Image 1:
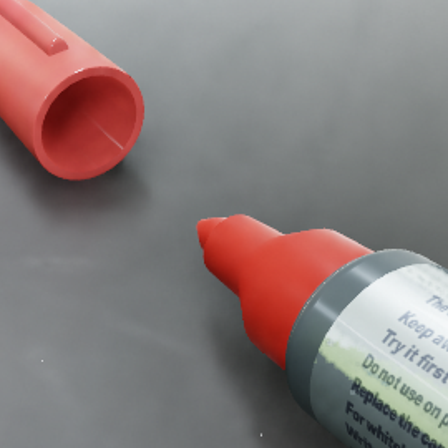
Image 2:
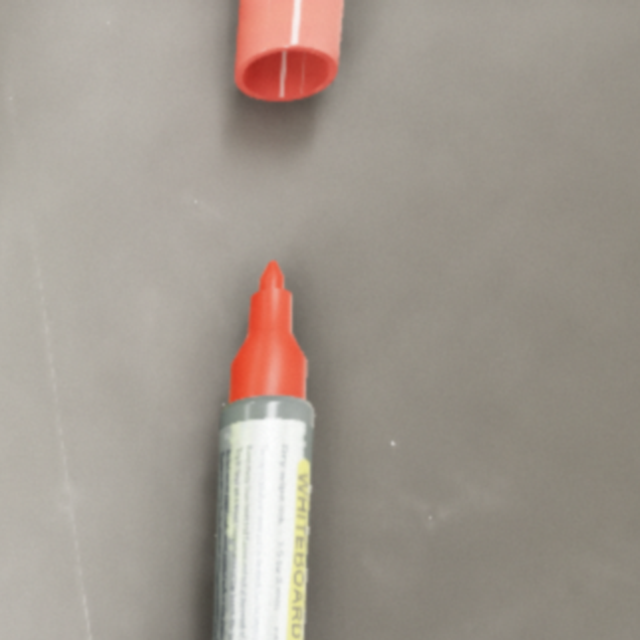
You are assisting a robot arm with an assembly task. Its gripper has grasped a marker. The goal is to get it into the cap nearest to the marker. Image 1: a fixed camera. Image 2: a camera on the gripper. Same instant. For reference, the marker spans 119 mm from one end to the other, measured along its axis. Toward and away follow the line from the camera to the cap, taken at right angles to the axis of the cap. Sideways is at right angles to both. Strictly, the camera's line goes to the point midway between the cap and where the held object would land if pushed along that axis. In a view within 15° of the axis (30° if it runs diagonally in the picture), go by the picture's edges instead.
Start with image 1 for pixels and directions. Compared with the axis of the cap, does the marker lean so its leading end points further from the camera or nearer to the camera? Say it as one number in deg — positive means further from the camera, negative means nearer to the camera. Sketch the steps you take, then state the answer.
If it were straight, the marker would be seen about 47° from end-on
It's seen about 42° from end-on
Its back end leans 47 - 42 = 5° nearer to the camera, so its leading end points further from the camera
So: 5
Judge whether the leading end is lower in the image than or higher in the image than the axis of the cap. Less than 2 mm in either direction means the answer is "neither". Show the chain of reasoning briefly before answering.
Leading end at x=200, y=224, cap at x=90, y=125
Gap along the axis ≈ 29.4 mm
Pushed straight in, it lands at x=91, y=122
Its miss has a component of 3.5 px toward the top of the picture
Scale that way ≈ 7.03 px/mm
Offset = 3.5 / 7.03 = 0.5 mm
So: neither
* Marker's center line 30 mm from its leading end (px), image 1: x=386, y=350
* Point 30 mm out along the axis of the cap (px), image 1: x=201, y=231
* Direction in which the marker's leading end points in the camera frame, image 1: [-0.39, -0.40, 0.83]
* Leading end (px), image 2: x=272, y=261
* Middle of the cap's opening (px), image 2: x=285, y=75
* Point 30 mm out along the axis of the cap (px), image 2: x=270, y=265
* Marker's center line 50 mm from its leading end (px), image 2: x=261, y=535
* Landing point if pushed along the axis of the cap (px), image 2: x=287, y=74
